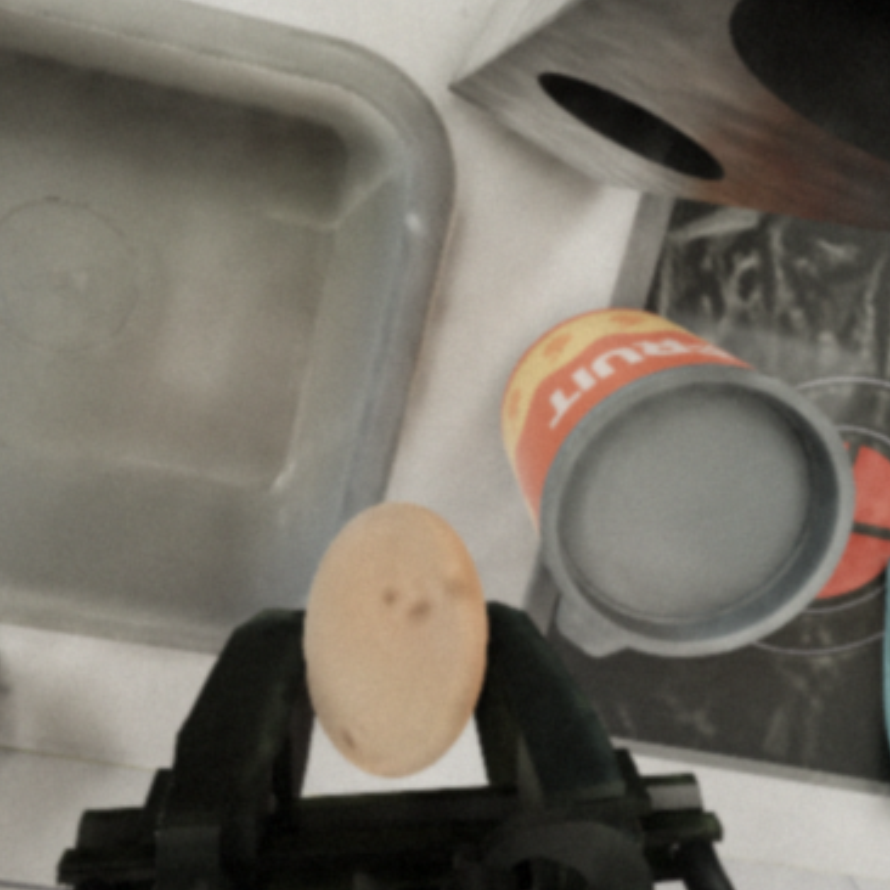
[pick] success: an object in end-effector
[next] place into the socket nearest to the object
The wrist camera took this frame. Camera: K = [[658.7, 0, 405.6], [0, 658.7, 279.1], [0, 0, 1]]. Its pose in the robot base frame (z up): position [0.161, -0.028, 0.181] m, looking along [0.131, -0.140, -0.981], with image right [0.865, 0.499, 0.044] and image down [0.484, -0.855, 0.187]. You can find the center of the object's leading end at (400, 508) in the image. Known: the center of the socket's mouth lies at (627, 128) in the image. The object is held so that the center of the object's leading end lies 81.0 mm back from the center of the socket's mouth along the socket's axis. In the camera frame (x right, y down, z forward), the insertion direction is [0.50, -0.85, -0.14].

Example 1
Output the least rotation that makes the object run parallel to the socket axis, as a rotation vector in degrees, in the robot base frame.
[2, 0, -28]

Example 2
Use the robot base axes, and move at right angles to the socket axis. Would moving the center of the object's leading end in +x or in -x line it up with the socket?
-x

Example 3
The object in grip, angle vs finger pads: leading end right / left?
Right

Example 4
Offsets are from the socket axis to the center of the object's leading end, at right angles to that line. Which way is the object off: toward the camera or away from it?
Away from the camera, 12.4 mm.

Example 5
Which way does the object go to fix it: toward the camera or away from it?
Toward the camera, 12.4 mm.

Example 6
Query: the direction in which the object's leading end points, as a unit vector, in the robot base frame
[-0.47, 0.88, -0.04]
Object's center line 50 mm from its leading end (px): (392, 734)
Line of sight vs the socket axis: 78°
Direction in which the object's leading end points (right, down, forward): [0.04, -0.99, -0.15]
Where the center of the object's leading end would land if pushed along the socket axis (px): (625, 144)
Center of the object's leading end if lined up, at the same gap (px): (379, 530)
